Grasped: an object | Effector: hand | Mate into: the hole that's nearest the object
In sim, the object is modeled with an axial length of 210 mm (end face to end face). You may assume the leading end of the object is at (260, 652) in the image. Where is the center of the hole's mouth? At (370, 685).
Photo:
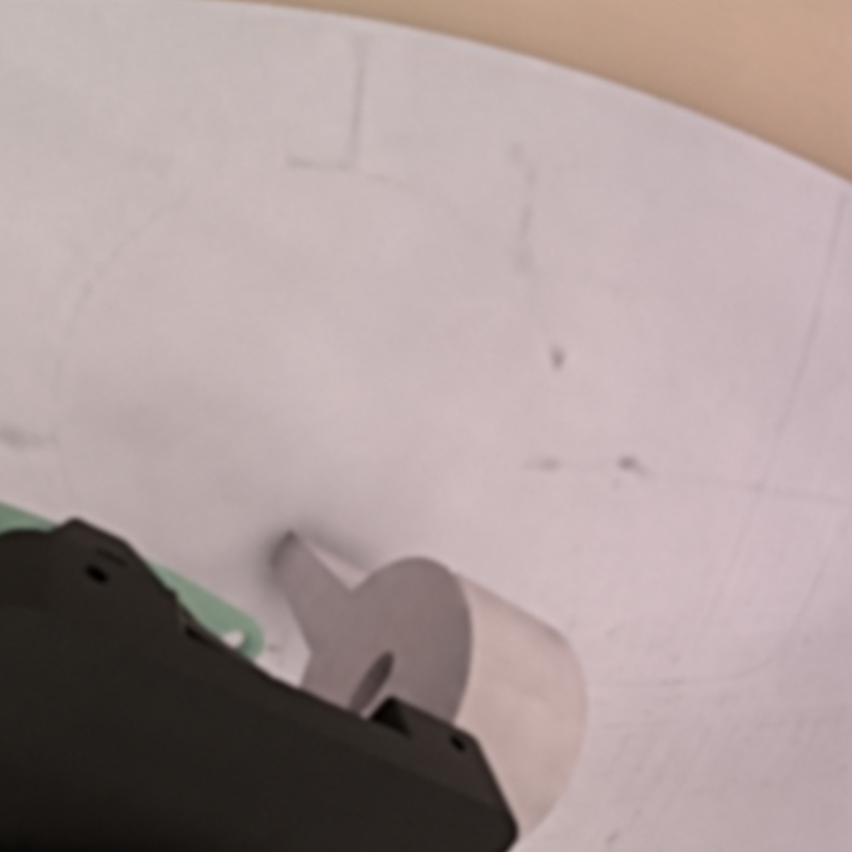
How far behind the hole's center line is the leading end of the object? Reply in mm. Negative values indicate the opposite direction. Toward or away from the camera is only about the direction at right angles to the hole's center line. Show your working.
Leading end at (260, 652), hole at (370, 685)
Gap along the axis ≈ 29.3 mm
Pushed straight in, it lands at (356, 692)
Its miss has a component of 10.2 px away from the viewer
Scale that way ≈ 2.23 px/mm
Offset = 10.2 / 2.23 = 4.6 mm
Answer: 4.6
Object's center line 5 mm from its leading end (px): (243, 644)
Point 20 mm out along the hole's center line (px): (306, 657)
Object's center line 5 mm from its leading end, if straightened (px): (243, 645)
